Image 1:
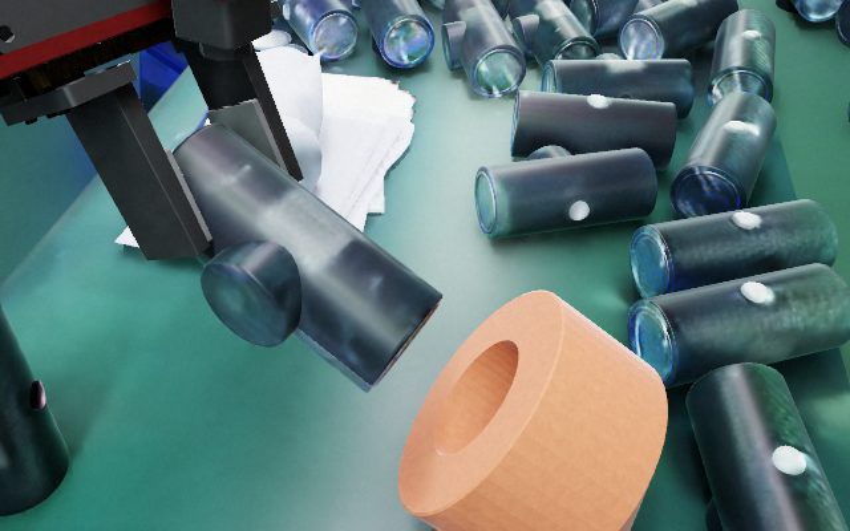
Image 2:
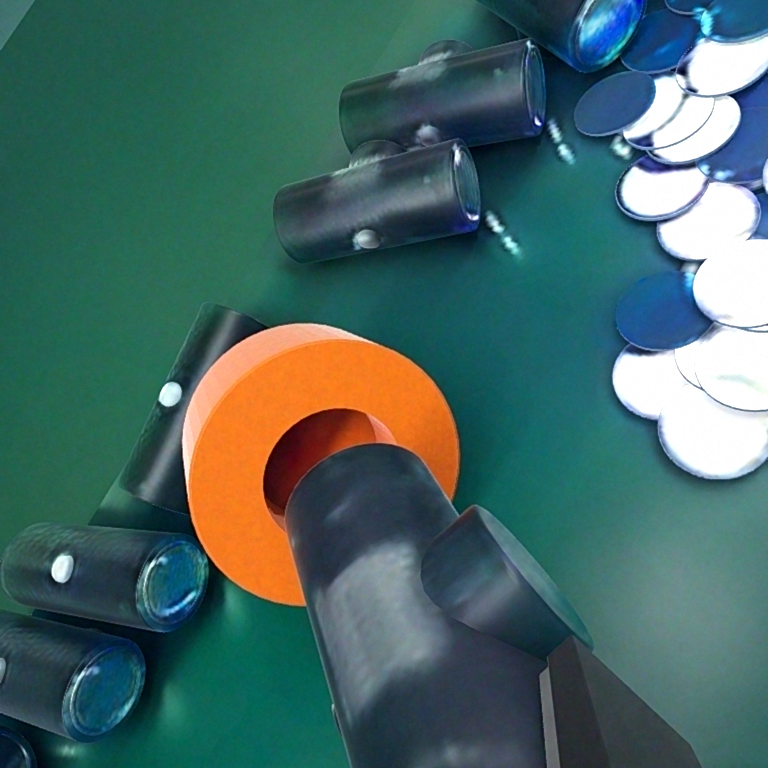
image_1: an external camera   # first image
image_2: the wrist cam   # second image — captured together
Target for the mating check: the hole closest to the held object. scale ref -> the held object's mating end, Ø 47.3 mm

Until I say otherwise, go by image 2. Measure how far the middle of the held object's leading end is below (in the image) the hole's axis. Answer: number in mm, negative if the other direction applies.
-5
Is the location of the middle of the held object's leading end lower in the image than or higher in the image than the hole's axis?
Higher
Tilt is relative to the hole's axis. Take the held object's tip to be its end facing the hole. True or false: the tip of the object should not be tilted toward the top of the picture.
True
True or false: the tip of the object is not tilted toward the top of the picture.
False
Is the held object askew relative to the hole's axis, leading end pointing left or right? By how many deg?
Right, 1°
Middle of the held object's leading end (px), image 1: (407, 345)
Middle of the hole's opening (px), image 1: (475, 396)
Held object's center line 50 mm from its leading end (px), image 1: (305, 265)
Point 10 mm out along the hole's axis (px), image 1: (455, 382)
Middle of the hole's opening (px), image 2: (335, 478)
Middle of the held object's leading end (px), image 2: (360, 504)
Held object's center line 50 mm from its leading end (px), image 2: (421, 639)
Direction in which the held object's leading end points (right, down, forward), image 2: [-0.32, -0.48, 0.82]
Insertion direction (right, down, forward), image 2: [-0.35, -0.20, 0.92]
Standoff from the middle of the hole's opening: 36 mm
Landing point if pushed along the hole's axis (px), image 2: (329, 465)
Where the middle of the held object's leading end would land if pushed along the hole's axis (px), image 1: (481, 396)
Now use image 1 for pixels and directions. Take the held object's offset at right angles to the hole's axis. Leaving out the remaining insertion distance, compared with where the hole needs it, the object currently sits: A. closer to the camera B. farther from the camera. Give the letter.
A
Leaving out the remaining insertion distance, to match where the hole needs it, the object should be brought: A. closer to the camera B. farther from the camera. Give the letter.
B
